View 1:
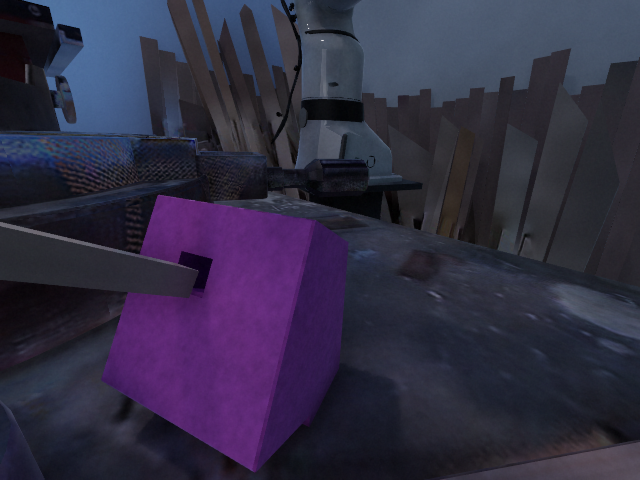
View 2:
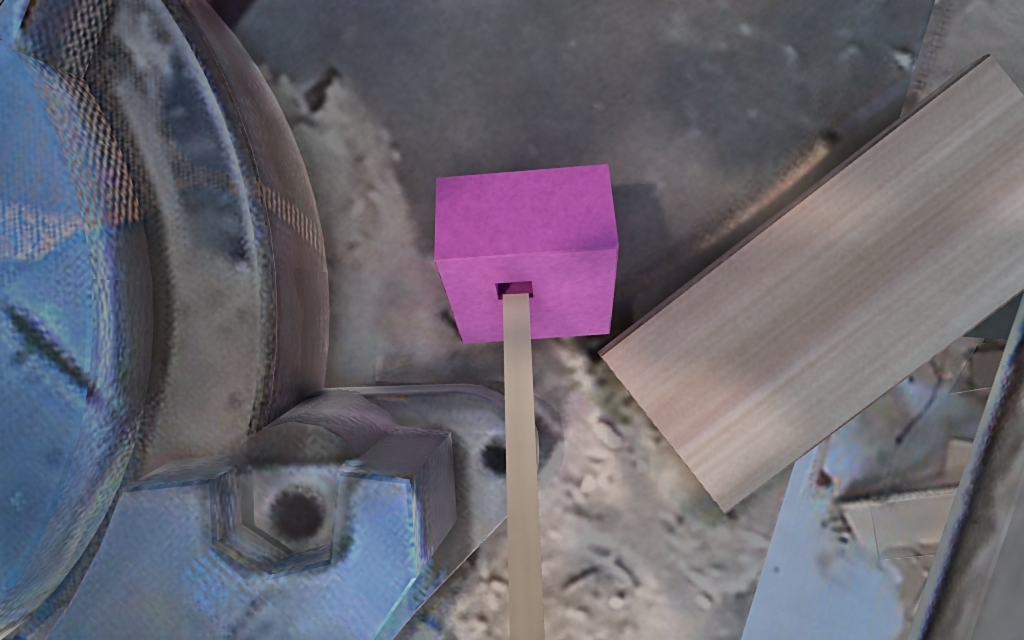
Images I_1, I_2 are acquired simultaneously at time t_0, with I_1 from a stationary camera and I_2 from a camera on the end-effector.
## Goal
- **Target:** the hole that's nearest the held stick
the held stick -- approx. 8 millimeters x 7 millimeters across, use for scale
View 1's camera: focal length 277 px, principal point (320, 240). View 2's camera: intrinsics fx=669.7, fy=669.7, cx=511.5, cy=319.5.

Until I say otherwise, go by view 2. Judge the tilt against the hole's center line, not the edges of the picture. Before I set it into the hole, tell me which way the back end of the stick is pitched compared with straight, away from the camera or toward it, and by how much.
Toward the camera by 5°
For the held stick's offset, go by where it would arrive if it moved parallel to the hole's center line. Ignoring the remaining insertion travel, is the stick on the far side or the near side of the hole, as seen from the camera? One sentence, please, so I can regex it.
It is on the far side.
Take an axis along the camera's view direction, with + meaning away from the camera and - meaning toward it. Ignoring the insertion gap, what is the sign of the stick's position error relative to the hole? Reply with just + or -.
+
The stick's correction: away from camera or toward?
Toward the camera.
